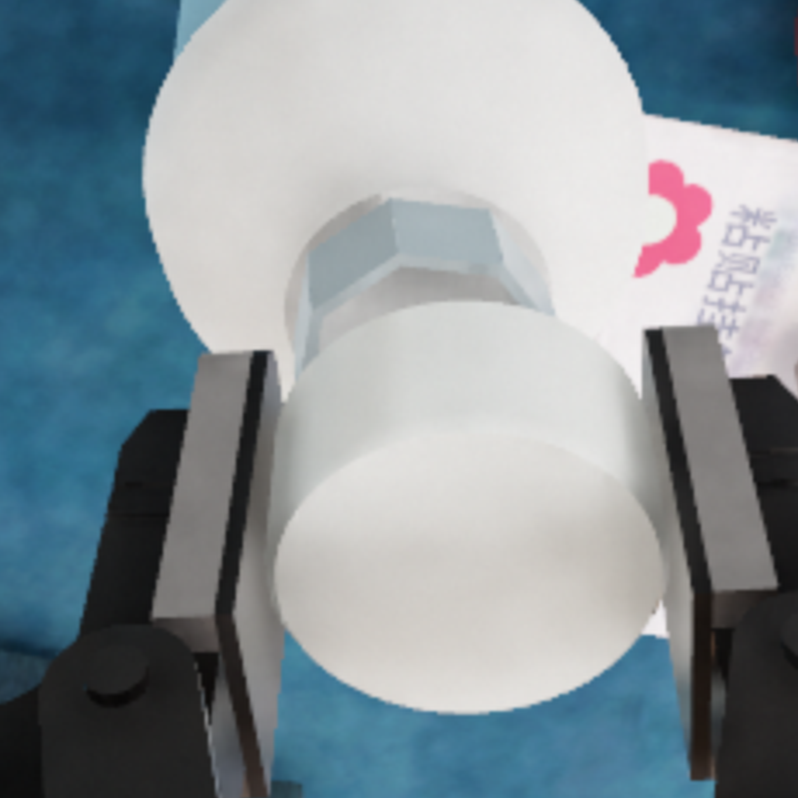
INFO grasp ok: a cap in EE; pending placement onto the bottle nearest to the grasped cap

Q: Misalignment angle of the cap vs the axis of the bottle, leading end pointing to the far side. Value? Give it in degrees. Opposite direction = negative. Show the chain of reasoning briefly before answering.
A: Leading end at x=462, y=452
10 mm back along its center line: x=465, y=524
If it were straight, that would be at x=473, y=514
The difference has a component of 9.2 px to the far side
At about 8.91 px/mm, that's 9.2 / 8.91 = 1.0 mm
Its back end leans asin(1.0 / 10) = 6° that way, so its leading end points to the near side
So: -6

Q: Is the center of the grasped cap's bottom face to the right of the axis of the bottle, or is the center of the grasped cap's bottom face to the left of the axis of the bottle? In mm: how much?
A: Right, 2.0 mm

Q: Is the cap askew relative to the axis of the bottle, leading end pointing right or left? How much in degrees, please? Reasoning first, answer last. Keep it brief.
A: Leading end at x=462, y=452
10 mm back along its center line: x=465, y=524
If it were straight, that would be at x=473, y=514
The difference has a component of 9.2 px left
At about 10.96 px/mm, that's 9.2 / 10.96 = 0.8 mm
Its back end leans asin(0.8 / 10) = 5° that way, so its leading end points right
So: Right, 5°

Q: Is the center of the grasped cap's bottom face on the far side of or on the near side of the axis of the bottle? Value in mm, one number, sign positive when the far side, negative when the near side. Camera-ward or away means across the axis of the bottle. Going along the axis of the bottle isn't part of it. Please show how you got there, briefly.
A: Leading end at x=462, y=452, bottle at x=428, y=372
Gap along the axis ≈ 27.4 mm
Pushed straight on, it lands at x=436, y=312
Its miss has a component of 57.5 px to the near side
Scale that way ≈ 7.78 px/mm
Offset = 57.5 / 7.78 = 7.4 mm
So: -7.4

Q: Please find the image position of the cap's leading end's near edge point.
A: x=435, y=302

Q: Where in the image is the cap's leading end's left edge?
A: x=277, y=473

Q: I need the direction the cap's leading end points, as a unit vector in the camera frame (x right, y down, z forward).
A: [0.00, -0.56, 0.83]
